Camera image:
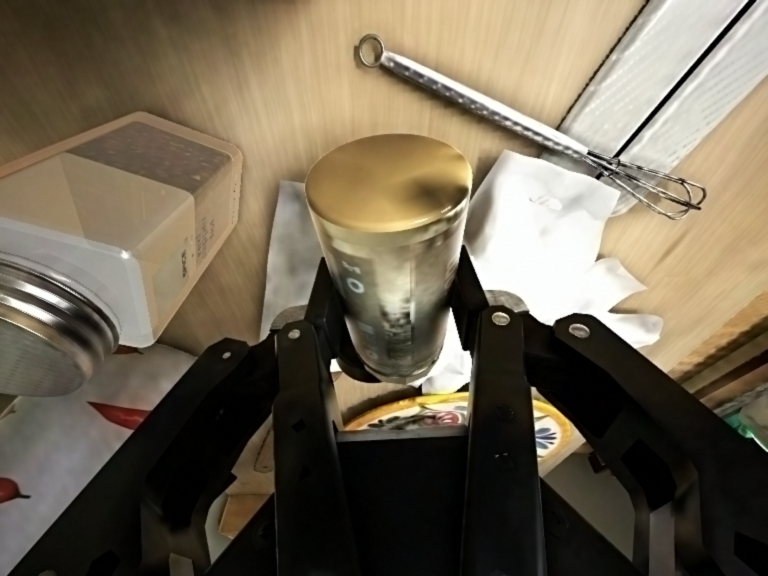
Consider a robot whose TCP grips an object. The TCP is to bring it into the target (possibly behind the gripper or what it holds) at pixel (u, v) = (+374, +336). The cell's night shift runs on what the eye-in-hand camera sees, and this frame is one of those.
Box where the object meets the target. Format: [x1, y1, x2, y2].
[210, 150, 630, 570]
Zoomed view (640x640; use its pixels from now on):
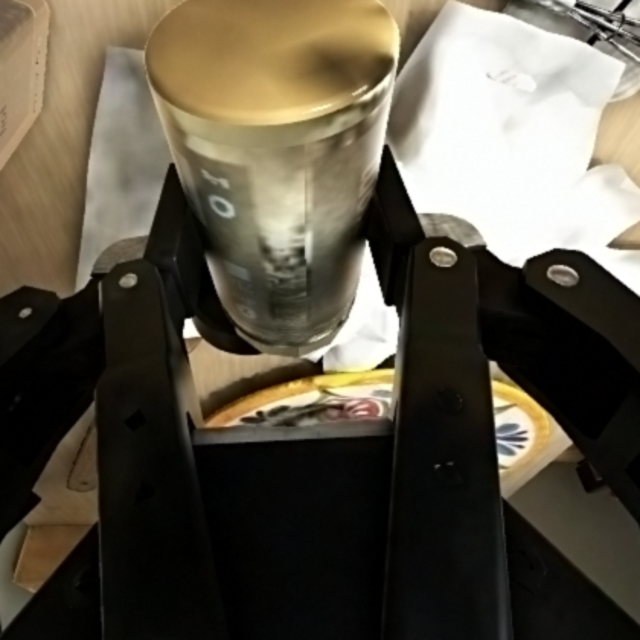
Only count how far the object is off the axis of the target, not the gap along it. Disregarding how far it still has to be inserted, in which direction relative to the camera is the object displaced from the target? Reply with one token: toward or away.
toward
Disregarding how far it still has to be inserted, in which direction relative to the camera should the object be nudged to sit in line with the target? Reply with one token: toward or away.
away
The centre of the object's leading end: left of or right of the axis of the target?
Right
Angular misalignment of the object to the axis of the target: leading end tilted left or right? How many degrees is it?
Right, 4 degrees
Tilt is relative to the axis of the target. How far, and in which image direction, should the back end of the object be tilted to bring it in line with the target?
4° to the right
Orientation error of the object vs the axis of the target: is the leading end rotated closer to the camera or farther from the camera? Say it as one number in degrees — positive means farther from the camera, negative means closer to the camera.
13
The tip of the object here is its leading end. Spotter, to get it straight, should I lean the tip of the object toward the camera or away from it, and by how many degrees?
Toward the camera, 13°
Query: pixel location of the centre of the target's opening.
[249, 283]
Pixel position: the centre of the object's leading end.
[288, 297]
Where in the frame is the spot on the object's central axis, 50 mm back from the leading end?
[281, 211]
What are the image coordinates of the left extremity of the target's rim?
[192, 284]
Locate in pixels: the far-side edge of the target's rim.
[251, 244]
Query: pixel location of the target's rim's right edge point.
[307, 282]
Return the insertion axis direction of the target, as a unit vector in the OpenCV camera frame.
[0.01, 0.78, 0.62]
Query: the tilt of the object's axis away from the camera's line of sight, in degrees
28 degrees
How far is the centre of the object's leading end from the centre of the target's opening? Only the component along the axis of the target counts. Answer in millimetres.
11 mm
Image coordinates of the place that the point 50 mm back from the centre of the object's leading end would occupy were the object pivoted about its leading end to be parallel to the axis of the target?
[291, 183]
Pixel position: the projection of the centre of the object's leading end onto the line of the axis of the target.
[249, 264]
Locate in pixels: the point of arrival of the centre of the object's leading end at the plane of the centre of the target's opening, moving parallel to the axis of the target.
[287, 315]
